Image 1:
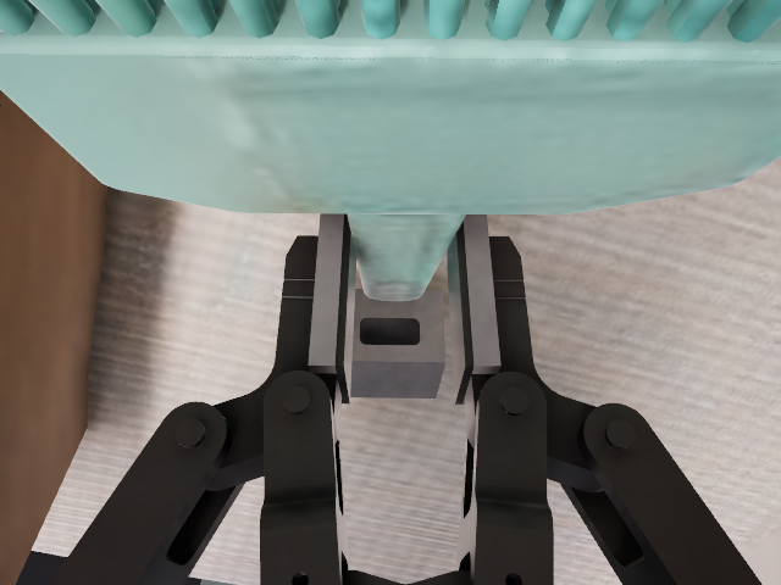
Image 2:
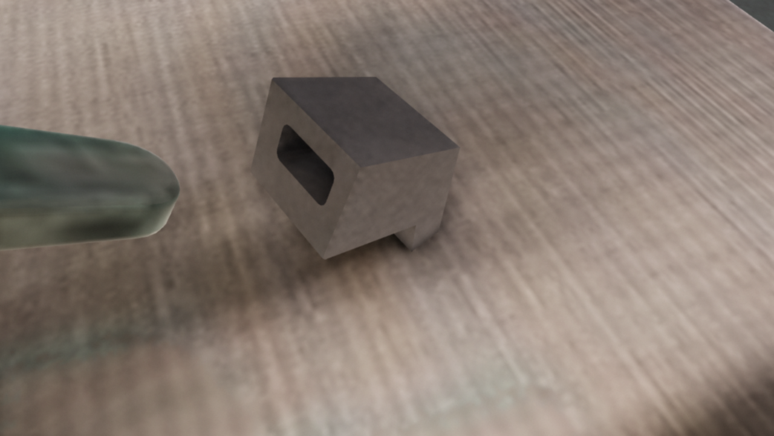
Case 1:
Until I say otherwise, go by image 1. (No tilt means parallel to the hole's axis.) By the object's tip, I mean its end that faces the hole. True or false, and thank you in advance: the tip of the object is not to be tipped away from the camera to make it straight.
True
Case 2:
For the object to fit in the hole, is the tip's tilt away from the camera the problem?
Yes
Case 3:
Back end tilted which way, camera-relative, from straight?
Toward the camera.
